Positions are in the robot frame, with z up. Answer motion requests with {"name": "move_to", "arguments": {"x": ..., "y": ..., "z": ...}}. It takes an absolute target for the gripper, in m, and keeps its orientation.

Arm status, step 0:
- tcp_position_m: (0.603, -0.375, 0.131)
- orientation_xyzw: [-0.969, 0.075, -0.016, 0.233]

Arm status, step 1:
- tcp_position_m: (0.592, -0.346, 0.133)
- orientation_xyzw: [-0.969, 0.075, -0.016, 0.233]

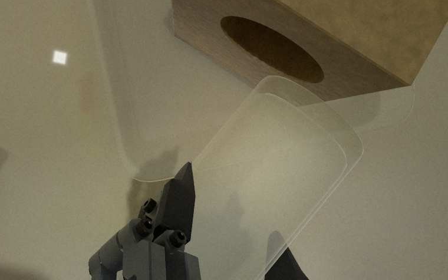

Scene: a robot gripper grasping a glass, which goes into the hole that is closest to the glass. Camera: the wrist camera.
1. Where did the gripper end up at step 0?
(0.603, -0.375, 0.131)

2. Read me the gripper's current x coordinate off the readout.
0.592

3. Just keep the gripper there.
{"name": "move_to", "arguments": {"x": 0.592, "y": -0.346, "z": 0.133}}

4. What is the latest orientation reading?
[-0.969, 0.075, -0.016, 0.233]
